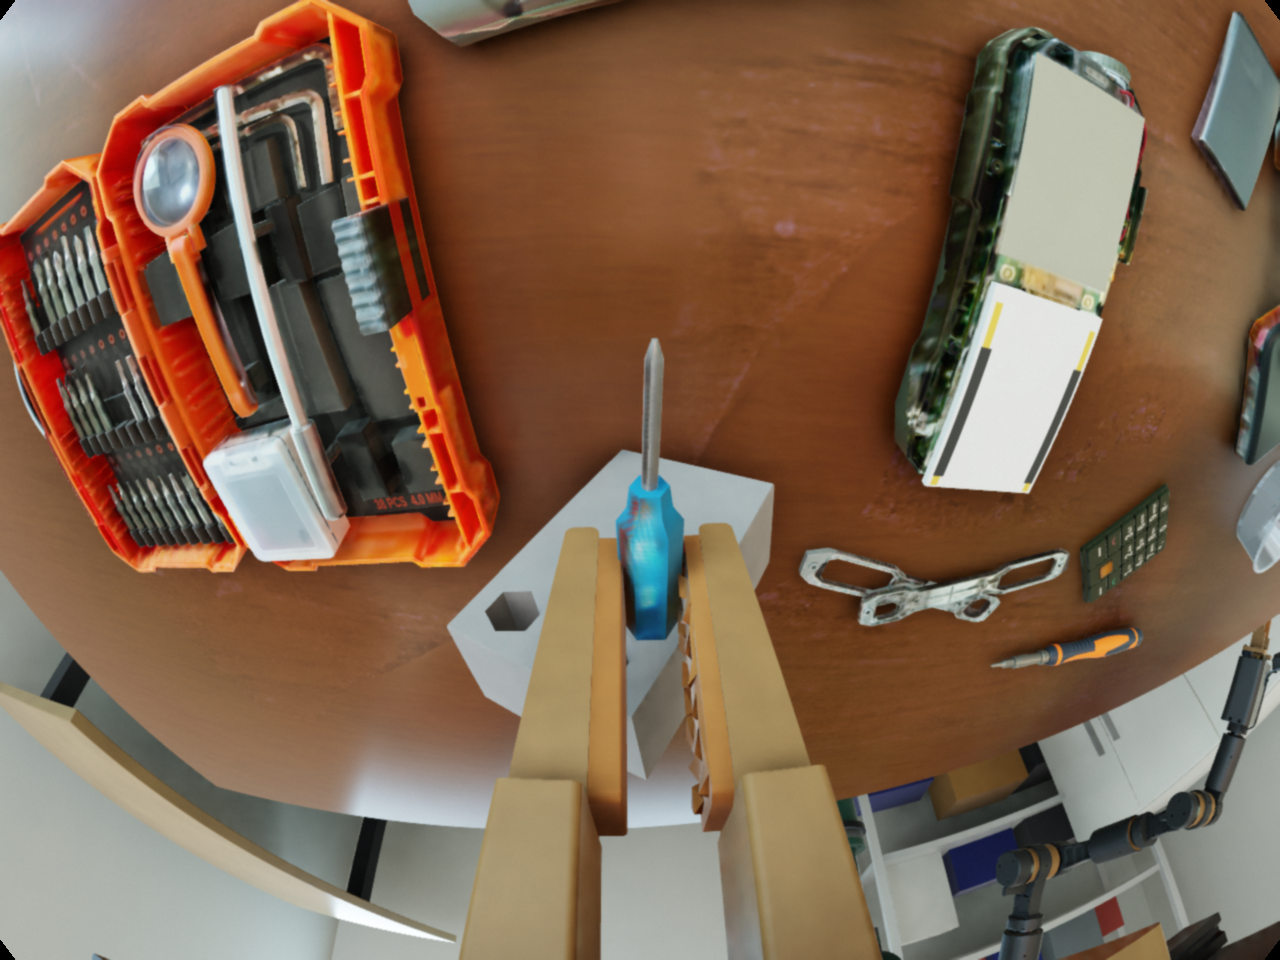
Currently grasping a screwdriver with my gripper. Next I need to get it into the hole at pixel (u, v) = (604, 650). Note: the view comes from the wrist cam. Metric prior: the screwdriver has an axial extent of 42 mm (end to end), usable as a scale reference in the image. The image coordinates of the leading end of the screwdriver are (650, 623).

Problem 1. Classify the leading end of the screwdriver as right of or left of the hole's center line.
Right

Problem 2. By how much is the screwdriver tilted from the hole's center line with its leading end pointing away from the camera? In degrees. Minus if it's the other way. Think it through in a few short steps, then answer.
If it were straight, the screwdriver would be seen about 40° from end-on
It's seen about 36° from end-on
Its back end leans 40 - 36 = 4° closer to the camera, so its leading end points farther from the camera
Final answer: 4

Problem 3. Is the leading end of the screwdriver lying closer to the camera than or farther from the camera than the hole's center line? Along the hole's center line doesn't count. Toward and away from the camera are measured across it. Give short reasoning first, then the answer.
Leading end at (650, 623), hole at (604, 650)
Gap along the axis ≈ 18.4 mm
Pushed straight in, it lands at (660, 692)
Its miss has a component of 52.1 px closer to the camera
Scale that way ≈ 4.72 px/mm
Offset = 52.1 / 4.72 = 11.0 mm
Final answer: Closer

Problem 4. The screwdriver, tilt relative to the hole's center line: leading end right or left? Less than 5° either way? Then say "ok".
ok

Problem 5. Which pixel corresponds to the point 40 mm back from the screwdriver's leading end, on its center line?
(648, 357)

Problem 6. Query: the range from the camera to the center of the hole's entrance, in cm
9.8 cm

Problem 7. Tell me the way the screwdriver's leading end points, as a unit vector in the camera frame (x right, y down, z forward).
[0.02, 0.78, 0.63]

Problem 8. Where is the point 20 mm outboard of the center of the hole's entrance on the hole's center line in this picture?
(585, 572)

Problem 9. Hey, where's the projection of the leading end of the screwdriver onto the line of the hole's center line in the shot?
(586, 579)
